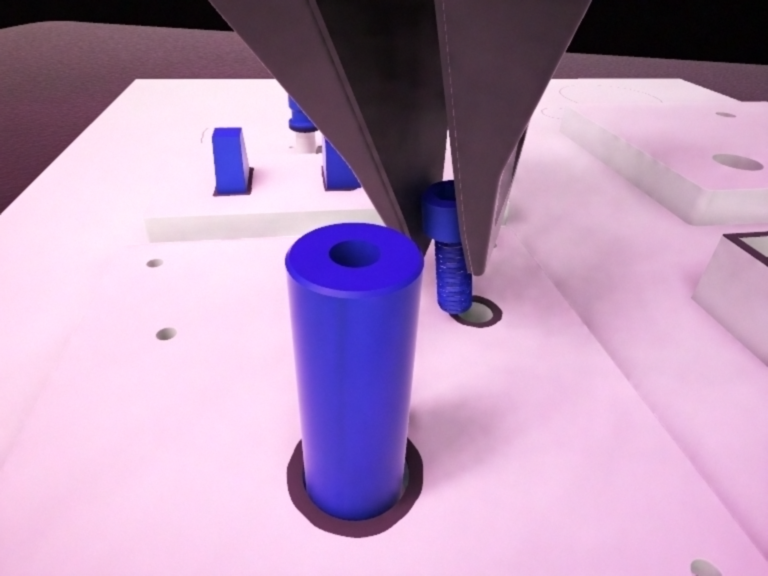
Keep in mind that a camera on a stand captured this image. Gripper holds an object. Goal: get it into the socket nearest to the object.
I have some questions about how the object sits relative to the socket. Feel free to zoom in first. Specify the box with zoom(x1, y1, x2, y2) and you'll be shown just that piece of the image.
zoom(330, 150, 530, 350)
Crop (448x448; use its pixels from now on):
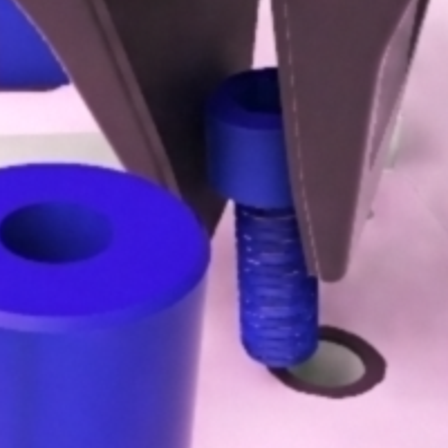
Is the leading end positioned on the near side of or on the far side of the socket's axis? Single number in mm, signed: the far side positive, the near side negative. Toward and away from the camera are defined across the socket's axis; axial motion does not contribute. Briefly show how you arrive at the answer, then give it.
Leading end at (279, 342), socket at (323, 360)
Gap along the axis ≈ 2.3 mm
Pushed straight in, it lands at (276, 360)
Its miss has a component of 8.0 px to the near side
Scale that way ≈ 5.82 px/mm
Offset = 8.0 / 5.82 = 1.4 mm
Final answer: -1.4
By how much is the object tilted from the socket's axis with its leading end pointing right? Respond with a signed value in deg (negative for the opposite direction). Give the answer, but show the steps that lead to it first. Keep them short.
Leading end at (279, 342)
20 mm back along its center line: (275, 173)
If it were straight, that would be at (305, 168)
The difference has a component of 28.5 px left
At about 11.0 px/mm, that's 28.5 / 11.0 = 2.6 mm
Its top leans asin(2.6 / 20) = 7° that way, so its leading end points right
Final answer: 7
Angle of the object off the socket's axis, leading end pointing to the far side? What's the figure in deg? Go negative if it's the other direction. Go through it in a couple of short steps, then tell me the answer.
Leading end at (279, 342)
20 mm back along its center line: (275, 173)
If it were straight, that would be at (305, 168)
The difference has a component of 6.3 px to the near side
At about 5.14 px/mm, that's 6.3 / 5.14 = 1.2 mm
Its top leans asin(1.2 / 20) = 3° that way, so its leading end points to the far side
Final answer: 3
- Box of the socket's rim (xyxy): [282, 334, 365, 386]
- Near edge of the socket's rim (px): (320, 386)
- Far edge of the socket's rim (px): (327, 335)
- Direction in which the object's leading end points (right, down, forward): [0.10, 0.79, 0.60]
